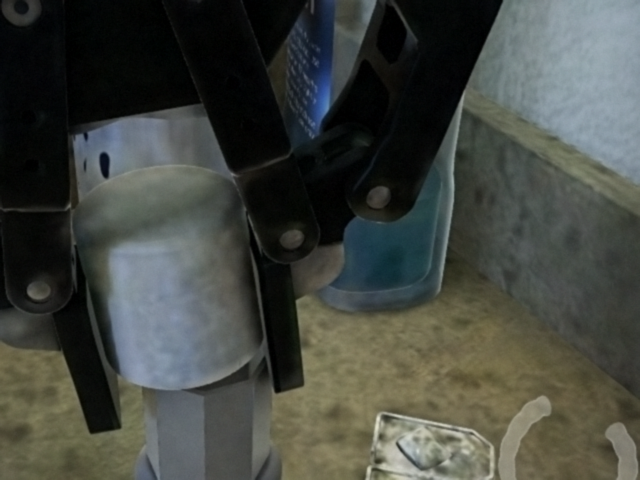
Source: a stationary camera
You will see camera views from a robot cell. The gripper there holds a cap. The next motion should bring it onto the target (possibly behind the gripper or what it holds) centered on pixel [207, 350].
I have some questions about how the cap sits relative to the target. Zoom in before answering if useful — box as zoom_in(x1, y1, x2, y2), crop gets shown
zoom_in(0, 170, 300, 470)
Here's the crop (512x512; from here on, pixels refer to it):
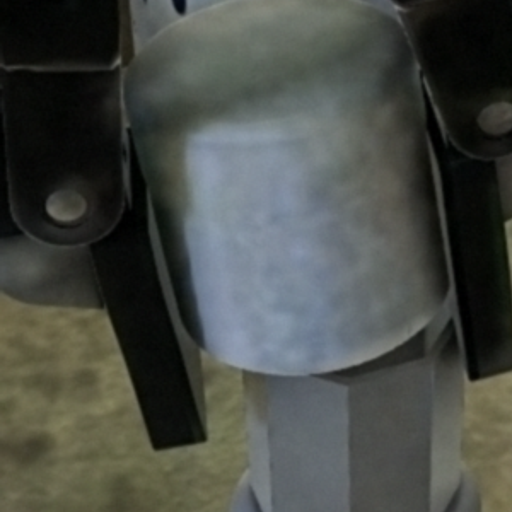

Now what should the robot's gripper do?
Tilt the cap's upper end 7 degrees right, pivoting on its leading end. Shift the cap 4.6 mm right and 2.2 mm to the far side. Then push it straight on.

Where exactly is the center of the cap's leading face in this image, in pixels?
(318, 293)

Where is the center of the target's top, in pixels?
(354, 308)

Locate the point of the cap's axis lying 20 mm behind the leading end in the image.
(294, 167)

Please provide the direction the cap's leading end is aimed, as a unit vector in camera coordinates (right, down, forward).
[0.07, 0.84, 0.54]

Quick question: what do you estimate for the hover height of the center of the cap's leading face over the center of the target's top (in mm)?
4.6

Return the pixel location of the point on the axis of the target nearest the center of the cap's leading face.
(353, 281)

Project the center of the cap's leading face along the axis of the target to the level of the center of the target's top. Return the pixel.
(319, 320)
